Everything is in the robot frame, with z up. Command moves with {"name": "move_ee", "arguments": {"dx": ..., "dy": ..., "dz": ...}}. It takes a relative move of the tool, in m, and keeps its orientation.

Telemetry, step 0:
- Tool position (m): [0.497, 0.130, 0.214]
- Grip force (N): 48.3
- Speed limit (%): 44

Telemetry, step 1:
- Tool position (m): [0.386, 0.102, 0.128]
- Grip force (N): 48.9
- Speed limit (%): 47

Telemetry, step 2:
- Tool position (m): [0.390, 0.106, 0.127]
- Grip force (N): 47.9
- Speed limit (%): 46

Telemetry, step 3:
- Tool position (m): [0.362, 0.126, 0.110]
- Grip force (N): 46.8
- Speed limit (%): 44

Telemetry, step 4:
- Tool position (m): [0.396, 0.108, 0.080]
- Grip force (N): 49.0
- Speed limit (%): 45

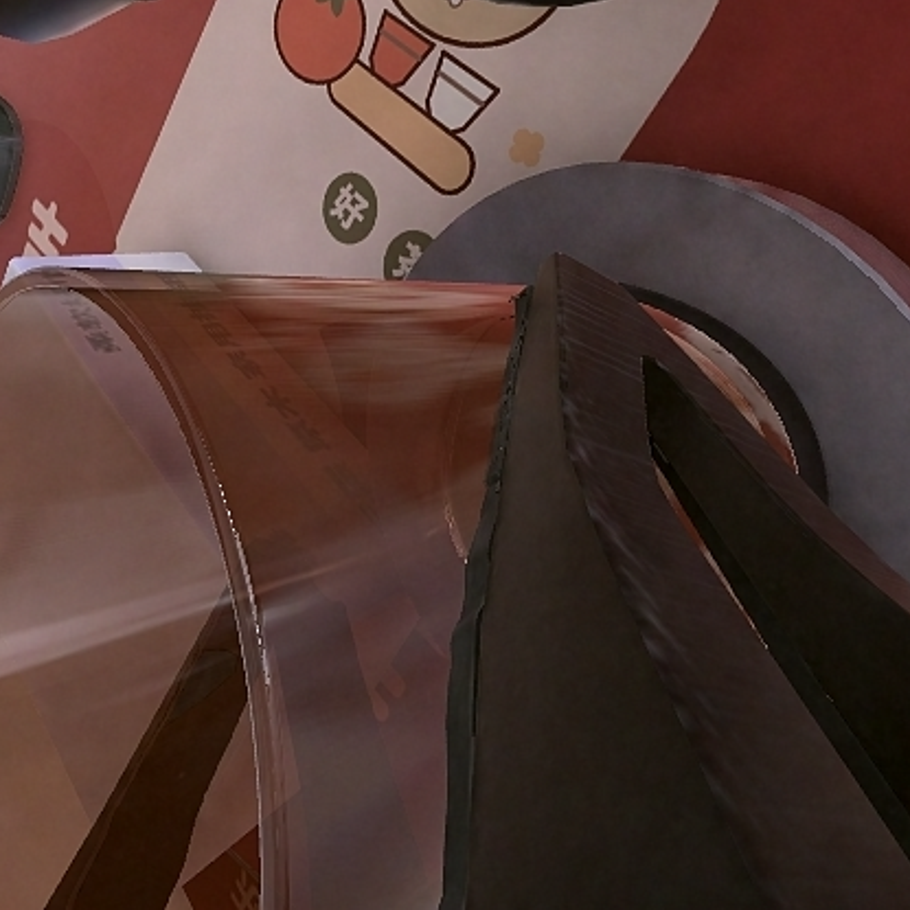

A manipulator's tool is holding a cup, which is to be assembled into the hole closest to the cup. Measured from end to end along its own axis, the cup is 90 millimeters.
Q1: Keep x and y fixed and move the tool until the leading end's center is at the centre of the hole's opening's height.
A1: {"name": "move_ee", "arguments": {"dx": 0.000, "dy": 0.000, "dz": -0.004}}
